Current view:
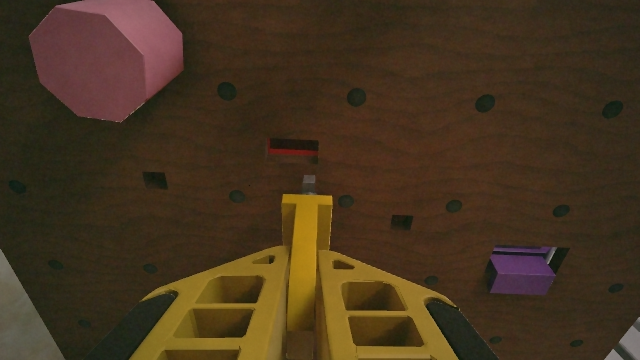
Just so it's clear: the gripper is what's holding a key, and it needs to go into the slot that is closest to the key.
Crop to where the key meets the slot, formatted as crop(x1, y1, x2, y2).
crop(150, 50, 460, 360)
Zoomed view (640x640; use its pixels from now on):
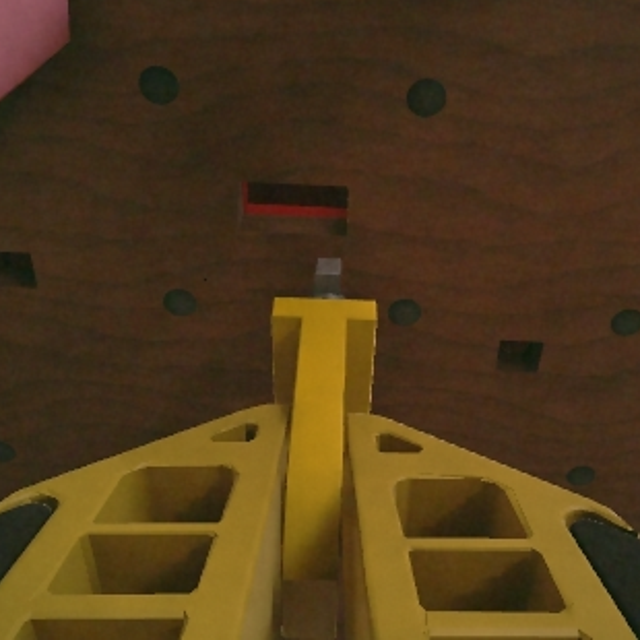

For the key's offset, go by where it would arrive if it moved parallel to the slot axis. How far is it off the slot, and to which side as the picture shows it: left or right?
7 mm to the right

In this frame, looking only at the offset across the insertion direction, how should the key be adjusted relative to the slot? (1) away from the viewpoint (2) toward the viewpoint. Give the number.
2

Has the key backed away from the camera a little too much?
Yes

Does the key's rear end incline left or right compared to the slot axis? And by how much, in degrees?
right, 0.6°

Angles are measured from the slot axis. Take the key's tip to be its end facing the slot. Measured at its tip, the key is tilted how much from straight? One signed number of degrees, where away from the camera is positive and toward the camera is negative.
-3.8°

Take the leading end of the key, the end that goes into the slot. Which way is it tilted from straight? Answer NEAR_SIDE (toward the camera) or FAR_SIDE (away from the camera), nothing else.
NEAR_SIDE

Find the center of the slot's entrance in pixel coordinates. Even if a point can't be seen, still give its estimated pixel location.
[292, 208]

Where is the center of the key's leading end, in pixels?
[327, 297]

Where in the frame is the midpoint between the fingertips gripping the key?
[316, 449]

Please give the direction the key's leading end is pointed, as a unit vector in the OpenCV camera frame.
[0.01, -0.60, 0.80]

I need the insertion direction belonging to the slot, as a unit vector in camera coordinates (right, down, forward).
[0.01, -0.55, 0.84]

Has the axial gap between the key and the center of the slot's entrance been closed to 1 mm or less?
no

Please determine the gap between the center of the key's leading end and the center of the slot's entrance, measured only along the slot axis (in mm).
9 mm

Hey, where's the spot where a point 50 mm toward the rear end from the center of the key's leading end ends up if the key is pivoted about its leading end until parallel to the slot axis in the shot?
[308, 568]

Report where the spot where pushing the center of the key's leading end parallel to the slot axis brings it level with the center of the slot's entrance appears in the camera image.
[329, 265]

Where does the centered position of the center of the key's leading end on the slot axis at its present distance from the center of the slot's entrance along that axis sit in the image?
[288, 238]
